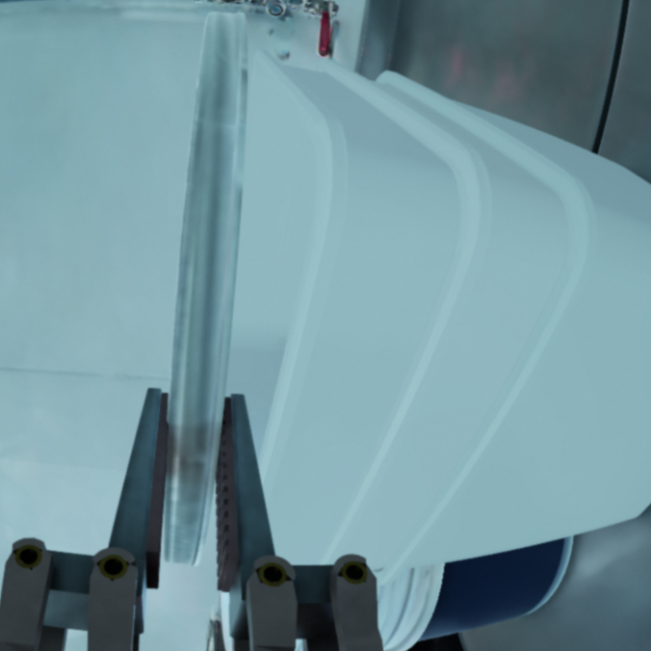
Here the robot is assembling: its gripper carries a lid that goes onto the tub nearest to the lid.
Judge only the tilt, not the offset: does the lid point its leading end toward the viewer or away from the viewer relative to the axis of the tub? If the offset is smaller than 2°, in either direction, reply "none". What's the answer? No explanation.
none

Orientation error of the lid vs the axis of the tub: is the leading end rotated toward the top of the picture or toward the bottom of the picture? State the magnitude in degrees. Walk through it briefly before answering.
Leading end at [211, 288]
10 mm back along its center line: [192, 287]
If it were straight, that would be at [192, 287]
The difference has a component of 0.1 px toward the top of the picture
At about 1.85 px/mm, that's 0.1 / 1.85 = 0.1 mm
Its rear end leans asin(0.1 / 10) = 1° that way, so its leading end points toward the bottom of the picture
Final answer: down, 1°

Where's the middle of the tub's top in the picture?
[241, 295]

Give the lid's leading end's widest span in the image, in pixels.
556 px

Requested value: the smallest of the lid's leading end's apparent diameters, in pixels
32 px

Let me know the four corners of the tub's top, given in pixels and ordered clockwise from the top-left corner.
[253, 45], [336, 144], [224, 602], [217, 334]

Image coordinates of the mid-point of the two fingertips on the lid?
[193, 421]

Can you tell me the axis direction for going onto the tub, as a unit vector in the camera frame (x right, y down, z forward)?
[0.99, 0.07, 0.08]

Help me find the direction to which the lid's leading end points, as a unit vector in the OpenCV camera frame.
[0.99, 0.08, 0.08]

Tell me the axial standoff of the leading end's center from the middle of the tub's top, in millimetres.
16.4 mm

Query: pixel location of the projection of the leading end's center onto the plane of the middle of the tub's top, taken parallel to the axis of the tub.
[241, 291]

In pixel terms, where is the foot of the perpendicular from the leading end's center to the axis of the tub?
[211, 292]
